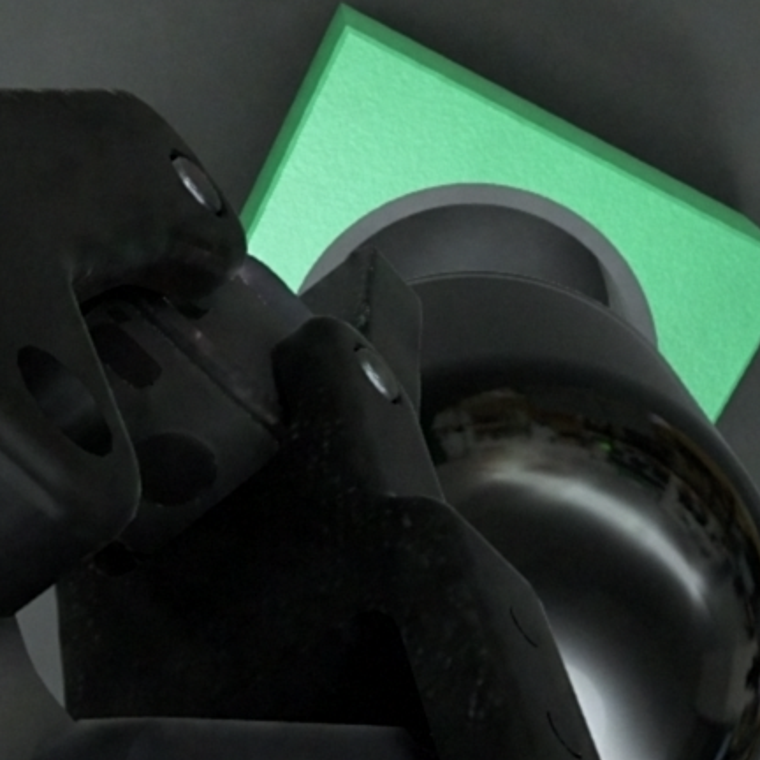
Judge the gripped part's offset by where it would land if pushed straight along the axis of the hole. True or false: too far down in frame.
False
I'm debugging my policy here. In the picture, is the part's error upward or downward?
Upward
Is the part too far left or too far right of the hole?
left
